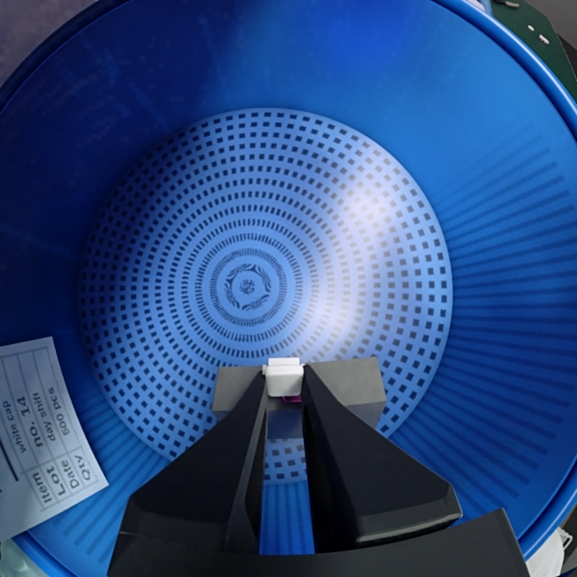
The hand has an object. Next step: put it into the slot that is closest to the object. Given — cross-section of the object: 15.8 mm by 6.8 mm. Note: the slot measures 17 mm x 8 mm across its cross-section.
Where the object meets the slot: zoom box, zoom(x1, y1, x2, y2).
zoom(230, 310, 360, 440)
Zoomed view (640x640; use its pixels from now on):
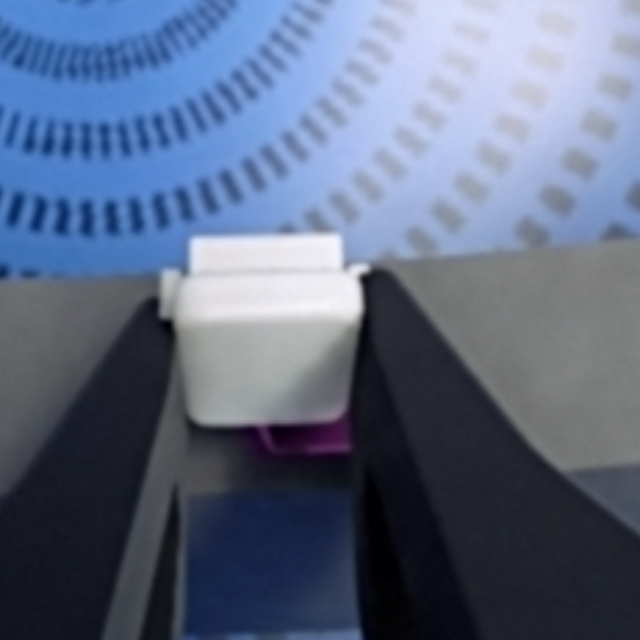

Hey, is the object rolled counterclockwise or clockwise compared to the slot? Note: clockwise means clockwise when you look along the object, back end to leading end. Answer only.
Counterclockwise

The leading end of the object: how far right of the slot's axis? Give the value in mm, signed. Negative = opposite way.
-6.9

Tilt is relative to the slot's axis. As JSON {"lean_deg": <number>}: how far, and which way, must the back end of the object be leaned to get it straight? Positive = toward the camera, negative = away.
{"lean_deg": -9}

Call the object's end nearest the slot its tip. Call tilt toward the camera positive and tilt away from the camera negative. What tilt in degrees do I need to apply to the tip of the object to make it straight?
+9°

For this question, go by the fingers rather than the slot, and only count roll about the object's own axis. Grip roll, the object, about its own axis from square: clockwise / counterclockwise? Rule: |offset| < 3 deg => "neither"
neither

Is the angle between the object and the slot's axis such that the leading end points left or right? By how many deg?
Left, 5 deg

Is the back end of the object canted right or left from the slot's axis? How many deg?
Right, 5 deg
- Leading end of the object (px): x=265, y=391
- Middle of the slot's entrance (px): x=349, y=411
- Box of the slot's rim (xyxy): [254, 367, 445, 453]
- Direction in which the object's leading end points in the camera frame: [-0.02, 0.66, 0.75]
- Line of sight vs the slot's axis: 28 deg
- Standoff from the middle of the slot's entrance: 4.9 mm
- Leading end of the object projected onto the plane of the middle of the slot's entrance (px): x=272, y=417
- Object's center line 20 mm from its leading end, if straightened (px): x=235, y=263
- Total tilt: 11 deg
